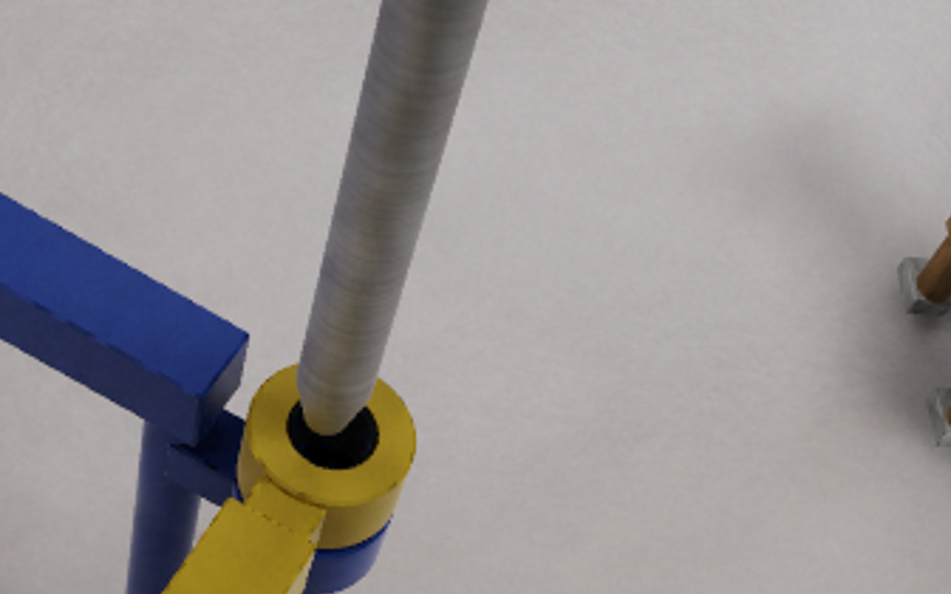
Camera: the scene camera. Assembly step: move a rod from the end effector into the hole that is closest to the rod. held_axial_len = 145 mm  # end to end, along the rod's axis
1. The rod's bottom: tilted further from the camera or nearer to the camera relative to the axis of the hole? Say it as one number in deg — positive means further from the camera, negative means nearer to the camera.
-2

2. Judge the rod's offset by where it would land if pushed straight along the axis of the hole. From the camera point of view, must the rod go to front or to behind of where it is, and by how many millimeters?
To behind, 1 mm
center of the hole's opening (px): [333, 429]
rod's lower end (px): [325, 417]
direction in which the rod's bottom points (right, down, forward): [-0.28, 0.44, 0.85]
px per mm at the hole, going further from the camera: 10.2
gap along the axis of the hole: 4 mm
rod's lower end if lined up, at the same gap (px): [339, 406]
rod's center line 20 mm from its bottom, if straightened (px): [366, 266]
